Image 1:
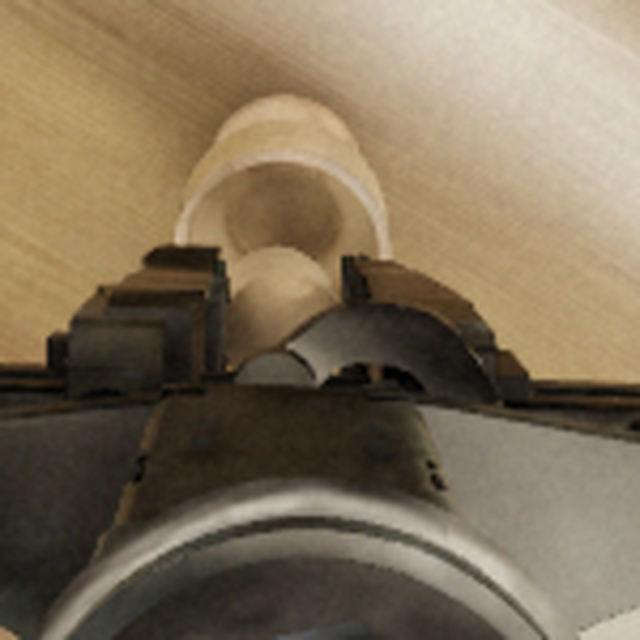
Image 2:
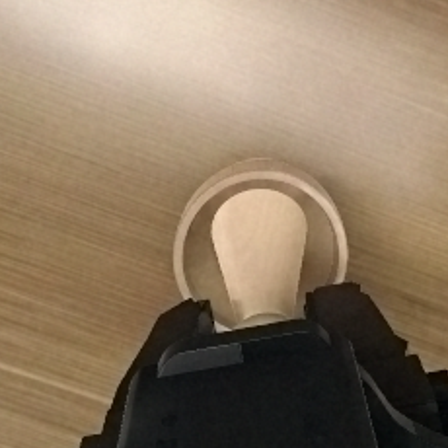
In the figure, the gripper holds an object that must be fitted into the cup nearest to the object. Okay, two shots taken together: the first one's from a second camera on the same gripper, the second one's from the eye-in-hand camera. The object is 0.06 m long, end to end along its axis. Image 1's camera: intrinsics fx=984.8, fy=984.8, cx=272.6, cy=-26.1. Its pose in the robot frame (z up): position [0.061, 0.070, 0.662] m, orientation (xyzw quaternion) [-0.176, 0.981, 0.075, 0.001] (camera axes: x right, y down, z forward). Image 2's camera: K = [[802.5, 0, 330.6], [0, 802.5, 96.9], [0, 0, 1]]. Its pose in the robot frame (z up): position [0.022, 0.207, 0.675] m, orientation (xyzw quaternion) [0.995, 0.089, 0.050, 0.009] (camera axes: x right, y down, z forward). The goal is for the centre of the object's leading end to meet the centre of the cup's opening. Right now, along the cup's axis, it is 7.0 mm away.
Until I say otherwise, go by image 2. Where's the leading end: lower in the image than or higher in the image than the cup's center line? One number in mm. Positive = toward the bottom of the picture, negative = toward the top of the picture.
-8.8
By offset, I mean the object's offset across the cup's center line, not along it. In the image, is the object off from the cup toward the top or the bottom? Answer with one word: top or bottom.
top
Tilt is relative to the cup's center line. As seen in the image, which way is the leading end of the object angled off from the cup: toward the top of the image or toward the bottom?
top
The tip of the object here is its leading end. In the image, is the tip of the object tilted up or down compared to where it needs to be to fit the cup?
up
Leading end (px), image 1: (276, 307)
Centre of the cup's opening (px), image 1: (281, 254)
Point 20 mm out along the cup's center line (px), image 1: (280, 297)
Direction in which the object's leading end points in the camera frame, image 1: [-0.02, 0.24, 0.97]
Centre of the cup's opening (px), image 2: (261, 256)
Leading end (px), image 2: (259, 229)
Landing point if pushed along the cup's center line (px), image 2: (259, 224)
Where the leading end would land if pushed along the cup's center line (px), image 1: (277, 292)
